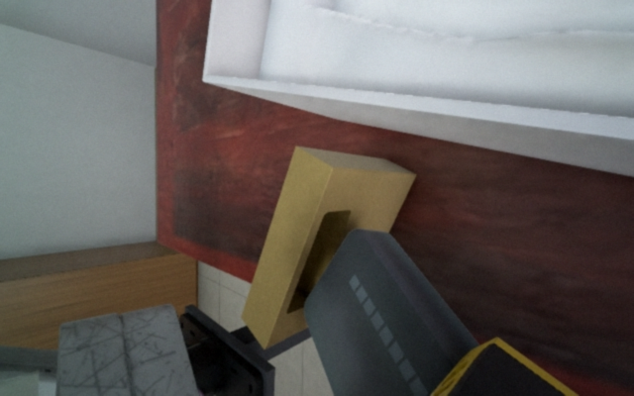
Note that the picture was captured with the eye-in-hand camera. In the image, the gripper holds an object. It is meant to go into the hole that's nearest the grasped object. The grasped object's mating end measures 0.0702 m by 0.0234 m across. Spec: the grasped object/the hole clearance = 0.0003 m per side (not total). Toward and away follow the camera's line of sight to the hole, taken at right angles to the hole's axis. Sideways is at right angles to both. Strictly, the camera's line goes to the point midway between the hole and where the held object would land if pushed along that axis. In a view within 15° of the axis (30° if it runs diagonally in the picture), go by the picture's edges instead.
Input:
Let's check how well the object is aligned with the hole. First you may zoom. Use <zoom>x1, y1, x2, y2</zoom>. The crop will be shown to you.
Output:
<zoom>170, 56, 510, 396</zoom>
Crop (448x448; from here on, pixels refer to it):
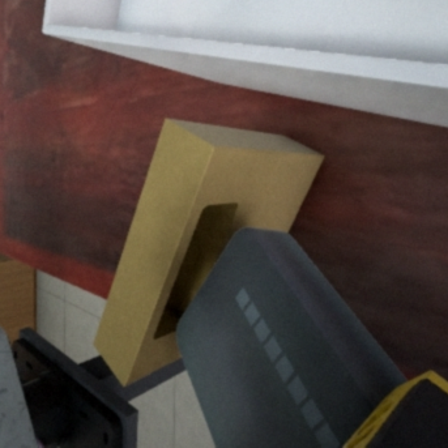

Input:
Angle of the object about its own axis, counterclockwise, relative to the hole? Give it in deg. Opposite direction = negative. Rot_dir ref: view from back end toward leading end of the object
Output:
-0.6

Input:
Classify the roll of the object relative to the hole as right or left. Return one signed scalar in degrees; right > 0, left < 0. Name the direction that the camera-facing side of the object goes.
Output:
0.6

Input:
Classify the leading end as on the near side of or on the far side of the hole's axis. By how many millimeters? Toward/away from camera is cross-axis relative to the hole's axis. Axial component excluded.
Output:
4 mm to the far side

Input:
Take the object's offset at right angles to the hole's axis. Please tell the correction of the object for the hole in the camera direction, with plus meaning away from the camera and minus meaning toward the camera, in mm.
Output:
-4 mm

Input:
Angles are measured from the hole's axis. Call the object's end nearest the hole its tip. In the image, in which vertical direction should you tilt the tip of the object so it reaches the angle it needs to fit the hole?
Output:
Down

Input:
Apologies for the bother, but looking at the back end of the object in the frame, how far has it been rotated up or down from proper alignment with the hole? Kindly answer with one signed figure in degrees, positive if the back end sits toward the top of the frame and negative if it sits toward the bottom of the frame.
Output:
-17.9°

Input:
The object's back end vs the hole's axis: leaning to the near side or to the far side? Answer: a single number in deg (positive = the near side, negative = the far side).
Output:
9.3

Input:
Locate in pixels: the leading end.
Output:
[223, 279]

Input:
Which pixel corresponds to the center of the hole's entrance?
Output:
[195, 272]

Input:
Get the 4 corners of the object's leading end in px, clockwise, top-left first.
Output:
[237, 224], [278, 229], [212, 323], [173, 325]

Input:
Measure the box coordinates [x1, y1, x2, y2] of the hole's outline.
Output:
[151, 202, 239, 341]

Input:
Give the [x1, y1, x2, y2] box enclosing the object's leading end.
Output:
[173, 224, 278, 325]

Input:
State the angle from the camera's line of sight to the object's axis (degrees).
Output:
57.7

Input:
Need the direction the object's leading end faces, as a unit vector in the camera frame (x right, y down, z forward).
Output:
[-0.36, -0.59, 0.72]

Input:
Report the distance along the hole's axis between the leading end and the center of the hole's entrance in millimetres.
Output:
11 mm

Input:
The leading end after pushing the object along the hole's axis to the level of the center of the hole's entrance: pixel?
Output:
[206, 265]
